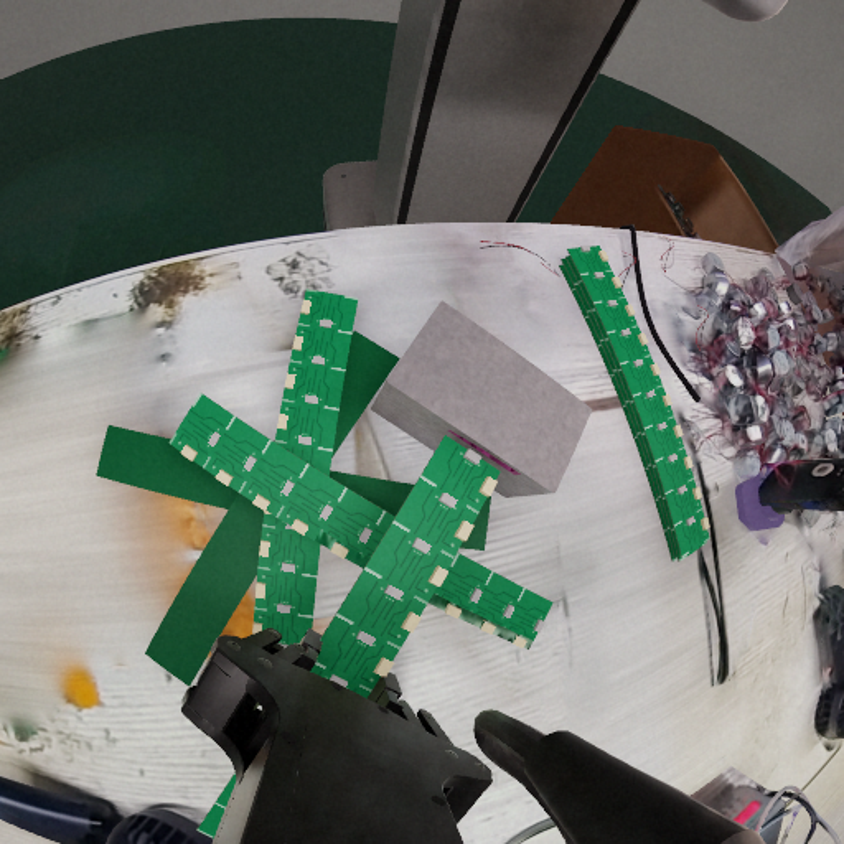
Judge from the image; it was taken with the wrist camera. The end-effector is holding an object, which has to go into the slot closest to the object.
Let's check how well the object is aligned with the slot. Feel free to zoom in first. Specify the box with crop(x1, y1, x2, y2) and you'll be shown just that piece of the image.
crop(290, 380, 570, 660)
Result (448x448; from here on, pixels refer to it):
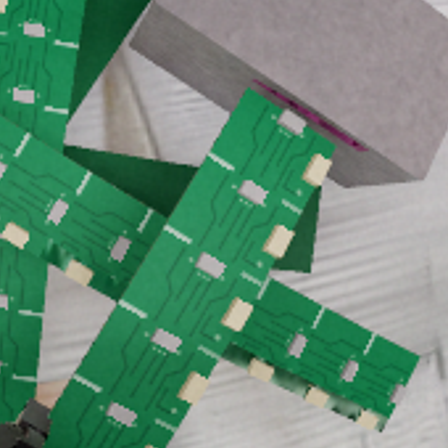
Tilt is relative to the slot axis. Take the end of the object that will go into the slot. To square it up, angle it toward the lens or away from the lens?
Toward the lens
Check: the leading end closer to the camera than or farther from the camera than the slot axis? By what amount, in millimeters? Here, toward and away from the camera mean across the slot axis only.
Hard to tell from this view: probably between 7.0 mm closer and 3.0 mm farther. I'd look again from closer, or from another side.
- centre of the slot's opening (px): (311, 115)
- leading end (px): (293, 116)
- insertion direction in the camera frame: [0.50, -0.81, 0.30]
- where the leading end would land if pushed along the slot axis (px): (298, 107)
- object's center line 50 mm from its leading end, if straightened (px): (203, 274)
